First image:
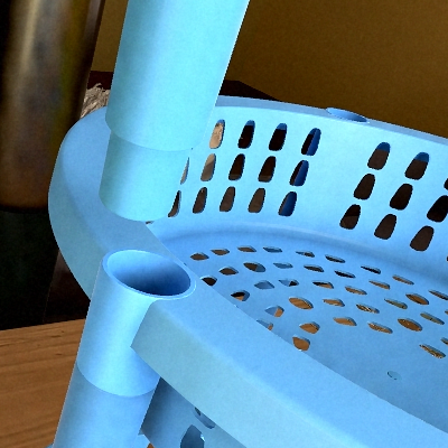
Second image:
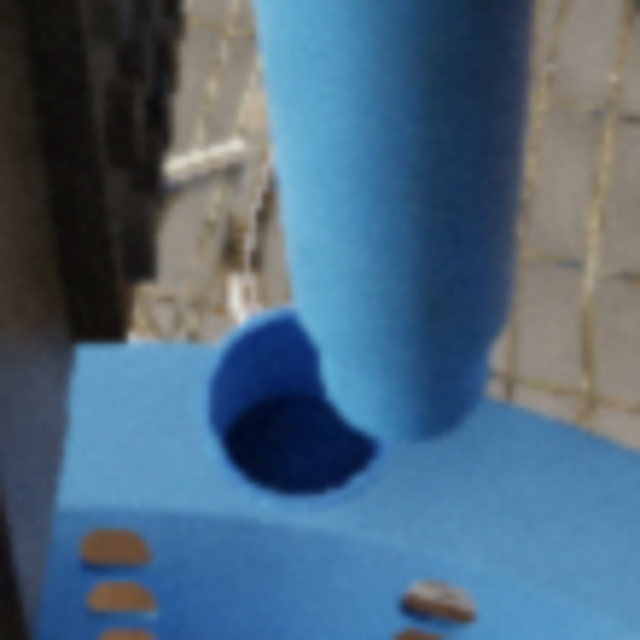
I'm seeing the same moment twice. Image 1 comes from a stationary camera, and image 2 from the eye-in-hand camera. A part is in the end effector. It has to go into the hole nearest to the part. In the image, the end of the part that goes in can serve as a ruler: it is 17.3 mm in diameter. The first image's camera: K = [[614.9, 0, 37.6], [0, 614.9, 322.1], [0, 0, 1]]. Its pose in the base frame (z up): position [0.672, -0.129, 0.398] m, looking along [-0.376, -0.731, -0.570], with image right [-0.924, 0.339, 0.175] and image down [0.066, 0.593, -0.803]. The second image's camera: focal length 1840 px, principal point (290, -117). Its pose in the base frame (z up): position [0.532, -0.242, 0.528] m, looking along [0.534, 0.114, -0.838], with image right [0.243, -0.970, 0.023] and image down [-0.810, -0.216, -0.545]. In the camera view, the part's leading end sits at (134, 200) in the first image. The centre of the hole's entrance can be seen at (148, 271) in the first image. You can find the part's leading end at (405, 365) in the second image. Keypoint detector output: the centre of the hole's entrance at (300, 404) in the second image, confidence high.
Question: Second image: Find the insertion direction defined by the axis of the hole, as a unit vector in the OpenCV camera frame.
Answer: [-0.02, 0.55, 0.84]

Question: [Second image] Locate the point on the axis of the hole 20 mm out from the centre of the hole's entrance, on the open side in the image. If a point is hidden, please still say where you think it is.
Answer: (306, 342)

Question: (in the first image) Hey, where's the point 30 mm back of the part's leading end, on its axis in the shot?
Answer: (168, 71)

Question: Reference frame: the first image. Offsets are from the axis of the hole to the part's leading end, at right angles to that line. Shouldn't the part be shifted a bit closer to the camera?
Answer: Yes

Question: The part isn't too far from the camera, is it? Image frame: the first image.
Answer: Yes, it is.

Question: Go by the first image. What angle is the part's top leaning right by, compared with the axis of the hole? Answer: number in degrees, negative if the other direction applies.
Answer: -1

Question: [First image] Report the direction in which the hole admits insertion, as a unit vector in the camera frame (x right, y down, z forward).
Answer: [-0.17, 0.80, 0.57]

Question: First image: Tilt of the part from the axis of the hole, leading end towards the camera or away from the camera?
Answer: Away

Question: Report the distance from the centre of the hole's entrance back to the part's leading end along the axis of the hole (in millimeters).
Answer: 13.1 mm

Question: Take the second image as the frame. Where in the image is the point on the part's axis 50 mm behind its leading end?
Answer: (397, 93)

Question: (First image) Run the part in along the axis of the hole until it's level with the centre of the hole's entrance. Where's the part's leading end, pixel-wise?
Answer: (120, 250)

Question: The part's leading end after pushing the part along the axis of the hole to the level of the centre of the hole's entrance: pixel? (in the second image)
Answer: (396, 405)
